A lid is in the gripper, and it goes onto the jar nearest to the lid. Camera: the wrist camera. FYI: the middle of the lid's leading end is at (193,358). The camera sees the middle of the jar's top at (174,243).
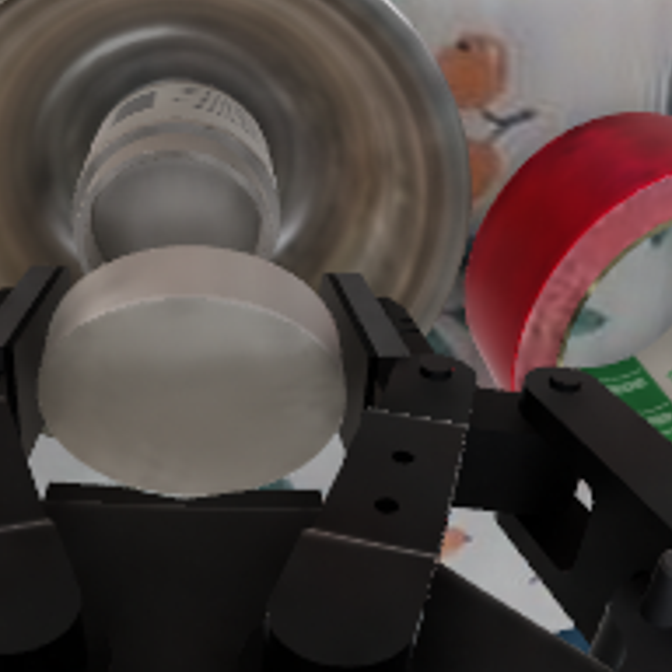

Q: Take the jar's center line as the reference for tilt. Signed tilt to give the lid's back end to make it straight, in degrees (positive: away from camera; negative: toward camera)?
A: -13°
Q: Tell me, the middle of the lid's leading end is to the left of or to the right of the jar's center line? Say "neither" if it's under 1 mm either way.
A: right
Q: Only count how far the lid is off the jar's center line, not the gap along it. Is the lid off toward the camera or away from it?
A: away
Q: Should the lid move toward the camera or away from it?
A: toward
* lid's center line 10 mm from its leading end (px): (191,402)
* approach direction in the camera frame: [-0.01, -0.36, 0.93]
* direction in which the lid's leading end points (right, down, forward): [0.01, -0.56, 0.83]
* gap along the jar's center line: 39 mm
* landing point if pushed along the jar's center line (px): (194,258)
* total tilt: 13°
